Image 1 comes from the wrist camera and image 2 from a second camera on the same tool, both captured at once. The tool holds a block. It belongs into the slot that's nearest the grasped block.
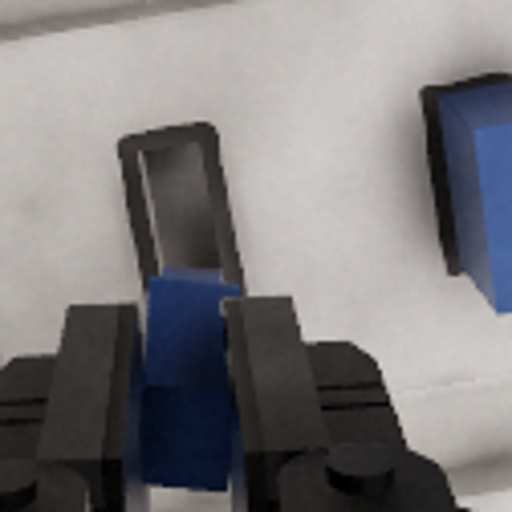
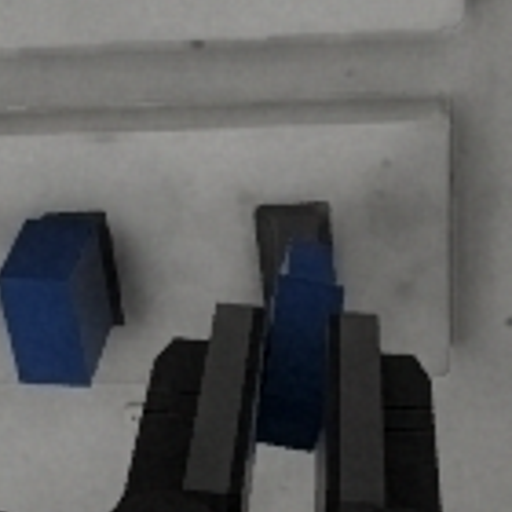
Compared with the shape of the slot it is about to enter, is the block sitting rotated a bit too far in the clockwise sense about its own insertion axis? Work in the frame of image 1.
Yes
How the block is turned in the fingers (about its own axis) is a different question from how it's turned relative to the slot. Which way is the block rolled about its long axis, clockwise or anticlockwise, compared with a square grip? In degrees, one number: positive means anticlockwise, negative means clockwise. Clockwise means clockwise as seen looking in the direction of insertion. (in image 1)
-8.9
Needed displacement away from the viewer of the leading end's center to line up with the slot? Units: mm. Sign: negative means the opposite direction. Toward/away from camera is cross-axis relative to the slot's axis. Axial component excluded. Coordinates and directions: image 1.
-8.5
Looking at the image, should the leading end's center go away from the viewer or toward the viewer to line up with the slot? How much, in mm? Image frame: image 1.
toward, 8.5 mm
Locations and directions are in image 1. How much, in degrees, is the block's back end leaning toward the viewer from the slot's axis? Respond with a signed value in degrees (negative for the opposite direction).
+5.1
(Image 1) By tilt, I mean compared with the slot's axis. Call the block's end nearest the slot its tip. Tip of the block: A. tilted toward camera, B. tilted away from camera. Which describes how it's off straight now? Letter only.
B
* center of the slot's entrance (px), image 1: (182, 225)
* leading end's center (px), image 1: (182, 350)
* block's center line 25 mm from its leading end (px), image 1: (185, 432)
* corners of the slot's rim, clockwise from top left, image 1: (135, 151), (200, 141), (227, 297), (165, 308)
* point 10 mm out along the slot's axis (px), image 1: (183, 254)
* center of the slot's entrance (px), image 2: (296, 266)
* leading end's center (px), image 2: (298, 288)
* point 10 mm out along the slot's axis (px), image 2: (294, 304)
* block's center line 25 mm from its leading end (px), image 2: (288, 414)
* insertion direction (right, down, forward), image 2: [0.06, -0.46, 0.89]
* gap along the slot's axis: 17.1 mm
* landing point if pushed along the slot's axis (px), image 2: (303, 222)
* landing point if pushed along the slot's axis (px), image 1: (181, 294)
